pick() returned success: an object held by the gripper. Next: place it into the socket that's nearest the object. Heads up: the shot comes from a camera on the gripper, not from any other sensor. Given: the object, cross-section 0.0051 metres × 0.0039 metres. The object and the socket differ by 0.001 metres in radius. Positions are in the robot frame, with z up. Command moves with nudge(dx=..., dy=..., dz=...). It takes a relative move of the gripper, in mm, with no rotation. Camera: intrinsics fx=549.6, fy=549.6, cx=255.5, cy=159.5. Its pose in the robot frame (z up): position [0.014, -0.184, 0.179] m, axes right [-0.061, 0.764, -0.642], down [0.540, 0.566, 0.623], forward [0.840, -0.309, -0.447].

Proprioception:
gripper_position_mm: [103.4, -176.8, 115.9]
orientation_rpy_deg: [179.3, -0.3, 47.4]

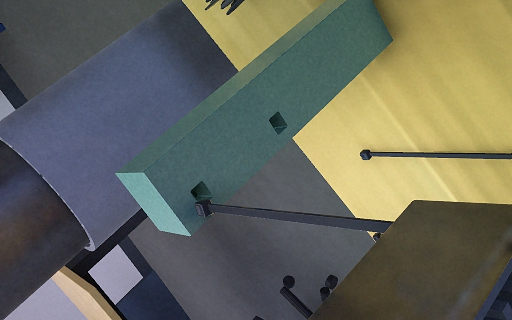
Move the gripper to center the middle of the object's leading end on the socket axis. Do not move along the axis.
nudge(dx=-2.0, dy=-2.3, dz=-3.6)
